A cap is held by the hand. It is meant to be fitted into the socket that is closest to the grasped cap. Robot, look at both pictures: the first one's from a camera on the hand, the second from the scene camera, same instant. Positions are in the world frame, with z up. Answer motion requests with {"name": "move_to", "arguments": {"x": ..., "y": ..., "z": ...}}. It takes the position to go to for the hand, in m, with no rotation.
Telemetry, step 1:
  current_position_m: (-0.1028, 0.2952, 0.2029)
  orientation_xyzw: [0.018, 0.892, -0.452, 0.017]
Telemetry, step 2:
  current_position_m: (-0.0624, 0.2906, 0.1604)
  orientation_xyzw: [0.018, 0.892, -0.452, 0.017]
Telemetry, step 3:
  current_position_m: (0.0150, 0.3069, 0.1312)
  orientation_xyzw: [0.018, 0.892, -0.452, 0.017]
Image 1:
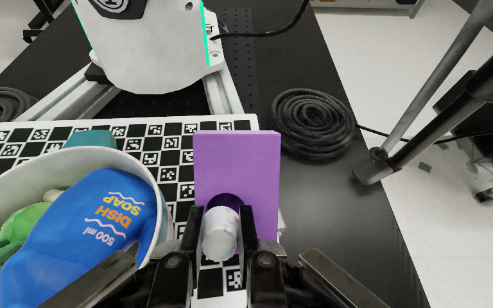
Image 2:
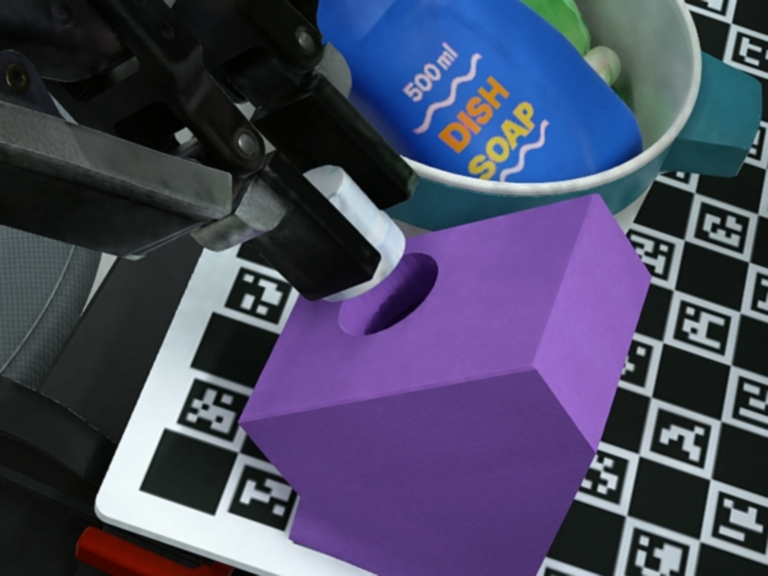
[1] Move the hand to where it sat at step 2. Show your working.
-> Now at (0.0150, 0.3069, 0.1312)
Move by (-0.0774, -0.0163, 0.0292)
x: 0.0150 - 0.0774 = -0.0624
y: 0.3069 - 0.0163 = 0.2906
z: 0.1312 + 0.0292 = 0.1604
=> {"name": "move_to", "arguments": {"x": -0.0624, "y": 0.2906, "z": 0.1604}}
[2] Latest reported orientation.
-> [0.018, 0.892, -0.452, 0.017]
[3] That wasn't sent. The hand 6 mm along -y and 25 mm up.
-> {"name": "move_to", "arguments": {"x": 0.0150, "y": 0.3009, "z": 0.1562}}
